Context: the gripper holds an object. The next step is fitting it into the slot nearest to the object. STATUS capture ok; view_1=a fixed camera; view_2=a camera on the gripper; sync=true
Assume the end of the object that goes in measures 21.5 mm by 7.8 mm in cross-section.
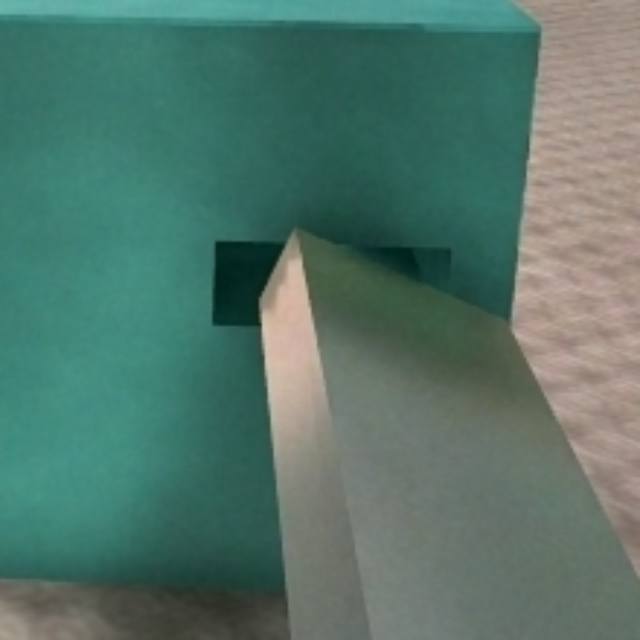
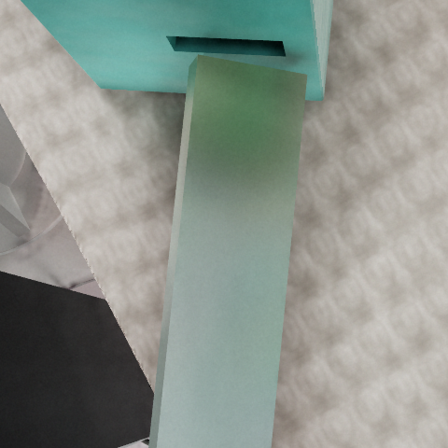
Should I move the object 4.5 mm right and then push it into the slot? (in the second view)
Not yet. That move goes the wrong way. Roll the object 23° counterclockwise, as seen from its back end. Shift the object 4.5 mm left. Then slide it straight in.
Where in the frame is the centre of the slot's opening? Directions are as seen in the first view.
[330, 287]
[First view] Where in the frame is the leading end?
[382, 309]
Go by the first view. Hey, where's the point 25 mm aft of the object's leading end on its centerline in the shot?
[417, 422]
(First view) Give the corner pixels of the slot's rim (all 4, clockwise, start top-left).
[215, 240], [452, 248], [444, 333], [212, 325]
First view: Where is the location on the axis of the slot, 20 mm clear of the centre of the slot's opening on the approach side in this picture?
[347, 367]
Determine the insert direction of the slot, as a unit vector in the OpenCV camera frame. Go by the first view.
[0.07, -0.32, 0.94]
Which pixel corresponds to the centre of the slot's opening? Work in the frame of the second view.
[226, 46]
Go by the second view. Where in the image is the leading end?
[247, 69]
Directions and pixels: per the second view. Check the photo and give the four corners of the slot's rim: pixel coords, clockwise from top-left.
[165, 35], [282, 41], [286, 56], [174, 51]
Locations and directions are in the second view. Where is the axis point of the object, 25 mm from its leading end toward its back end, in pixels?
[234, 198]
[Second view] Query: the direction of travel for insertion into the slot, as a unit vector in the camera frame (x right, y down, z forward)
[0.11, -0.99, 0.11]
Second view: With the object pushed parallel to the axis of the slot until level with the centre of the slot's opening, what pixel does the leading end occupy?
[250, 48]
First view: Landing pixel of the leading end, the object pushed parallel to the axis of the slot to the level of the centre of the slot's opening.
[377, 294]
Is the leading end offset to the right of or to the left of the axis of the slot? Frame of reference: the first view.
right
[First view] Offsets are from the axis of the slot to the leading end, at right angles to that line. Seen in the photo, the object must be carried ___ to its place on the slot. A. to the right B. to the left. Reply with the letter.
B
